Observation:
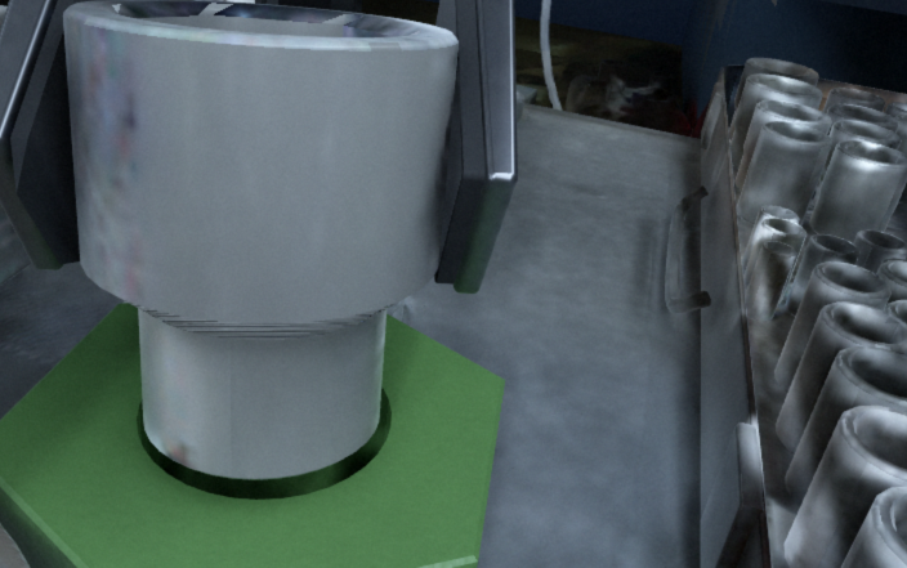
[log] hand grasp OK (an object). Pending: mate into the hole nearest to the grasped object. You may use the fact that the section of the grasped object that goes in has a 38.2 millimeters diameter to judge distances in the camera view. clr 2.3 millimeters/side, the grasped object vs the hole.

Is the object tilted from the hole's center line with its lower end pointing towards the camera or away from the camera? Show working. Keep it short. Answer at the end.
Lower end at (265, 414)
50 mm back along its center line: (269, 116)
If it were straight, that would be at (273, 130)
The difference has a component of 16.2 px away from the camera
At about 2.37 px/mm, that's 16.2 / 2.37 = 6.8 mm
Its back end leans asin(6.8 / 50) = 8° that way, so its lower end points towards the camera
=> towards
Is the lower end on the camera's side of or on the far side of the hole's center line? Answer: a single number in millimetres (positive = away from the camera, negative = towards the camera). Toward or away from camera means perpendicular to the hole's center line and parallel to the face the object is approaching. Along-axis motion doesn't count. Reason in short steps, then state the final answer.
Lower end at (265, 414), hole at (268, 409)
Gap along the axis ≈ 2.7 mm
Pushed straight in, it lands at (264, 426)
Its miss has a component of 17.4 px towards the camera
Scale that way ≈ 3.78 px/mm
Offset = 17.4 / 3.78 = 4.6 mm
=> -4.6
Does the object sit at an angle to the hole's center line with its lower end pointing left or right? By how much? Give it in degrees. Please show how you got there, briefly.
Lower end at (265, 414)
50 mm back along its center line: (269, 116)
If it were straight, that would be at (273, 130)
The difference has a component of 5.2 px left
At about 7.17 px/mm, that's 5.2 / 7.17 = 0.7 mm
Its back end leans asin(0.7 / 50) = 1° that way, so its lower end points right
=> right, 1°
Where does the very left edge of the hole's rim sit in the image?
(137, 409)
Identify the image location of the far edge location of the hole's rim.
(270, 339)
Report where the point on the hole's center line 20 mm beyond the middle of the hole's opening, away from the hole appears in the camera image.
(271, 311)
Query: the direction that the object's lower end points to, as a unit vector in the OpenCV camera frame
[-0.09, 0.93, 0.35]
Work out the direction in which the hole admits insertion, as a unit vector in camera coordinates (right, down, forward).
[-0.12, 0.88, 0.47]
